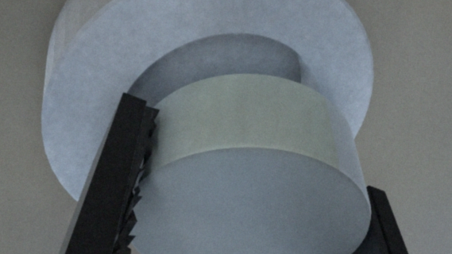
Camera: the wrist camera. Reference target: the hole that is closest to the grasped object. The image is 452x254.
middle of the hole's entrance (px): (222, 129)
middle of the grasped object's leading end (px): (244, 159)
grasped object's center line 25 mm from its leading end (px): (245, 225)
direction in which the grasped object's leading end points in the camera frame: [0.01, -0.69, 0.73]
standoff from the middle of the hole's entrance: 13.0 mm
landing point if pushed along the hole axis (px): (233, 134)

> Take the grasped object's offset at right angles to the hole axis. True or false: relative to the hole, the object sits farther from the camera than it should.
True

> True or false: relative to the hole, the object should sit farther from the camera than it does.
False

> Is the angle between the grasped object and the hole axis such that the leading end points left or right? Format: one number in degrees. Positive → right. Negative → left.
17

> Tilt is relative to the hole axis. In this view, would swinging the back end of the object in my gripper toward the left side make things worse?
Yes
